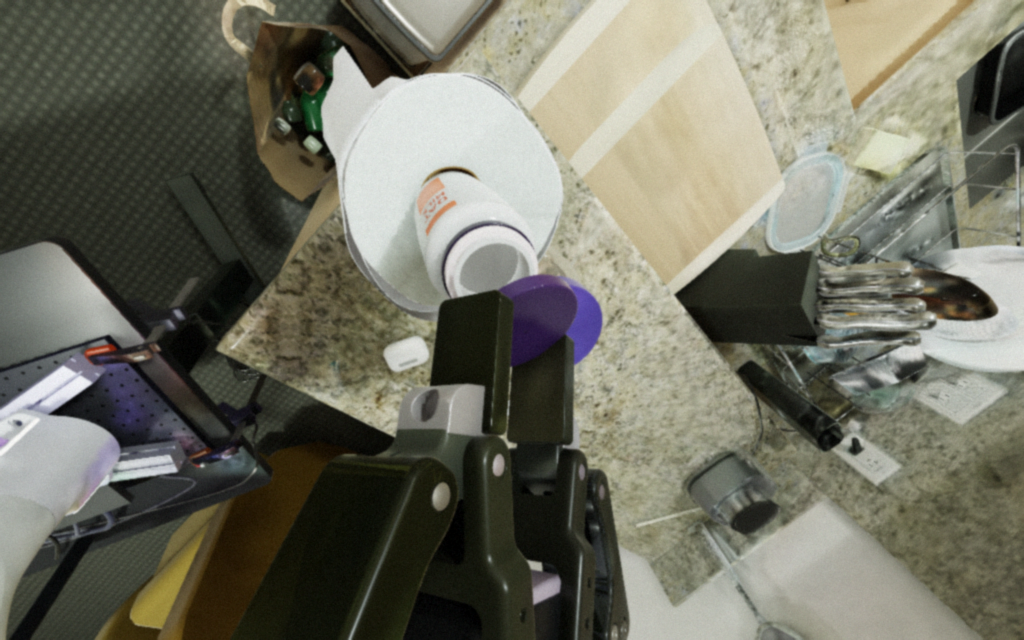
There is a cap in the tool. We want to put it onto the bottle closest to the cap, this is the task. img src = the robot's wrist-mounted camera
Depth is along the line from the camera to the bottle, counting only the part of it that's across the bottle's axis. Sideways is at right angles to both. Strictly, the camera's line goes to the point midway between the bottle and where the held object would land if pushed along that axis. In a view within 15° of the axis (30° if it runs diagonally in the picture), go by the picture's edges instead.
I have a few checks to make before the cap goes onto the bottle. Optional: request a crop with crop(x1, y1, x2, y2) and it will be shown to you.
crop(430, 200, 630, 400)
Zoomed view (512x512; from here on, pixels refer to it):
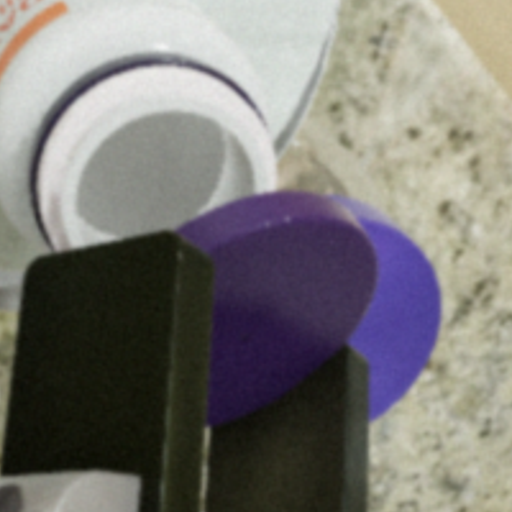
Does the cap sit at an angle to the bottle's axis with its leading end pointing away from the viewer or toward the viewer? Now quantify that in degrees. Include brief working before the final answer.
Leading end at (229, 306)
10 mm back along its center line: (266, 364)
If it were straight, that would be at (253, 347)
The difference has a component of 25.1 px away from the viewer
At about 6.7 px/mm, that's 25.1 / 6.7 = 3.7 mm
Its rear end leans asin(3.7 / 10) = 22° that way, so its leading end points toward the viewer
Final answer: 22° toward
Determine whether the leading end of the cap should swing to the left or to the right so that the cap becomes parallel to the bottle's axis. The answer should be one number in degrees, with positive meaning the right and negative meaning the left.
1
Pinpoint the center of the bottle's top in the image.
(167, 200)
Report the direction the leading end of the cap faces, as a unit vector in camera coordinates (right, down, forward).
[-0.43, -0.71, 0.56]
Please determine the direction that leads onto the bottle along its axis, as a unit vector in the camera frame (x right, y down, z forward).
[-0.27, -0.48, 0.83]
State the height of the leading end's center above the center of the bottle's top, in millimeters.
32.7
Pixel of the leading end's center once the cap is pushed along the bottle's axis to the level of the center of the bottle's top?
(168, 201)
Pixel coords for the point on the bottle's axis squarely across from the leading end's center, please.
(229, 304)
